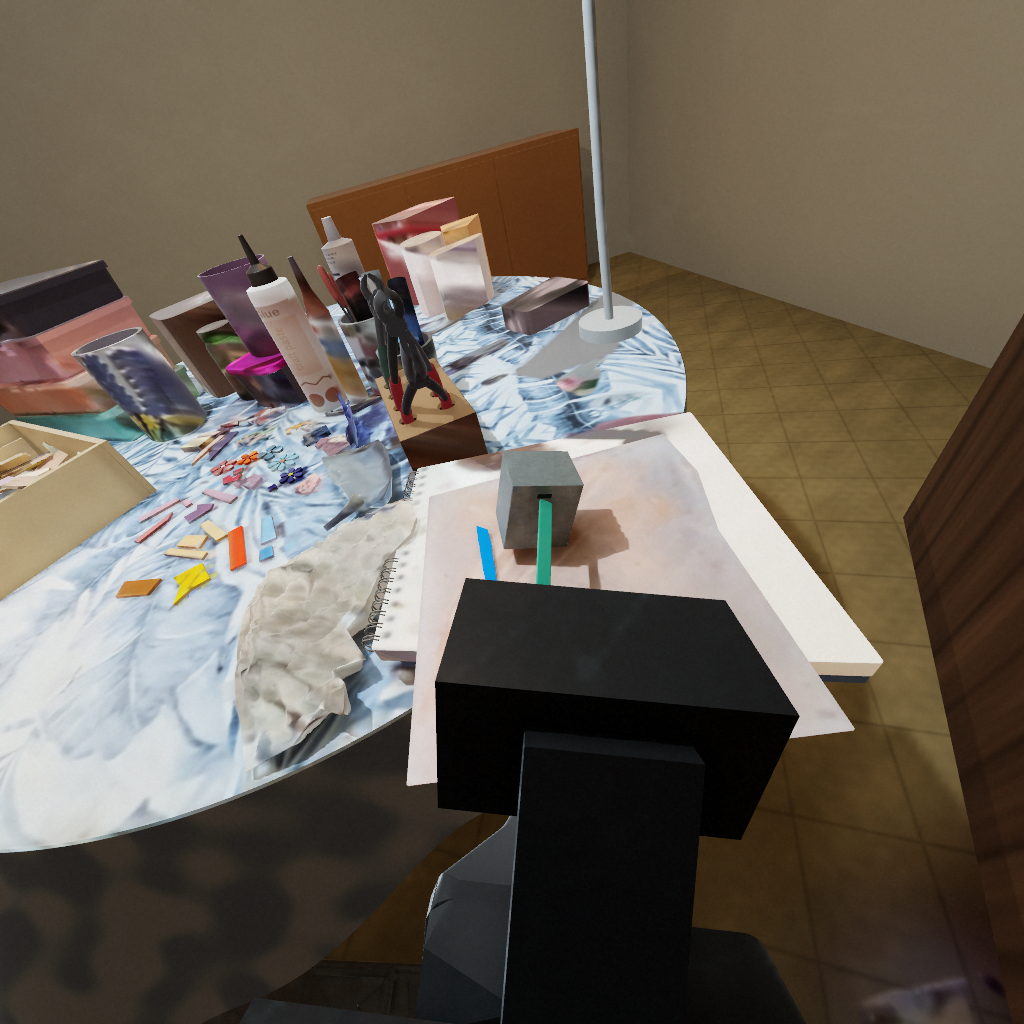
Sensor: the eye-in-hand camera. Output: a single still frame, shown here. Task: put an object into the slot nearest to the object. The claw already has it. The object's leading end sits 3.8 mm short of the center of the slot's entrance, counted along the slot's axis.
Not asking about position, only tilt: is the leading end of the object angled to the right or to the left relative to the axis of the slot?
right

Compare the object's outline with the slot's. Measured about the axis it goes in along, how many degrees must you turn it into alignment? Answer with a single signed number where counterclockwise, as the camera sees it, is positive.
+14.7 degrees

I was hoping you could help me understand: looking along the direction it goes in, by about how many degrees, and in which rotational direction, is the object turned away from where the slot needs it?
14.7° clockwise

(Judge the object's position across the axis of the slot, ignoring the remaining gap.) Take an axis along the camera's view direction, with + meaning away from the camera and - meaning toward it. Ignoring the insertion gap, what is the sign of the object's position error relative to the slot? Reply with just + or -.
+

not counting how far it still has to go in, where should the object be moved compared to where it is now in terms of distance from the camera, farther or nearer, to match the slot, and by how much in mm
nearer, 1.8 mm

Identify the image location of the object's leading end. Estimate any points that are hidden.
x=545, y=501

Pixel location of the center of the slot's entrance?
x=544, y=496

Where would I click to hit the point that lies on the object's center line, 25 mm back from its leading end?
x=544, y=526

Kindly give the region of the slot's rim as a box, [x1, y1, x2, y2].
[537, 494, 552, 498]

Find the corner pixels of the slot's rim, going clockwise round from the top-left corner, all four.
x=537, y=494, x=552, y=494, x=551, y=498, x=537, y=498

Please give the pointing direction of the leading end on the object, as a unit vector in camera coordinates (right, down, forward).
[0.08, -0.66, 0.75]

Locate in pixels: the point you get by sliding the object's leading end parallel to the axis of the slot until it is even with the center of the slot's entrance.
x=544, y=498

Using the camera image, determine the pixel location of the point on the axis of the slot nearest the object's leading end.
x=545, y=499

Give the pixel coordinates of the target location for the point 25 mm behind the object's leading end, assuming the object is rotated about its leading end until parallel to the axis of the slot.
x=554, y=526

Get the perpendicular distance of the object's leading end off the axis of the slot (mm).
1.8

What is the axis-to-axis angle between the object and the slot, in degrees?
14.2
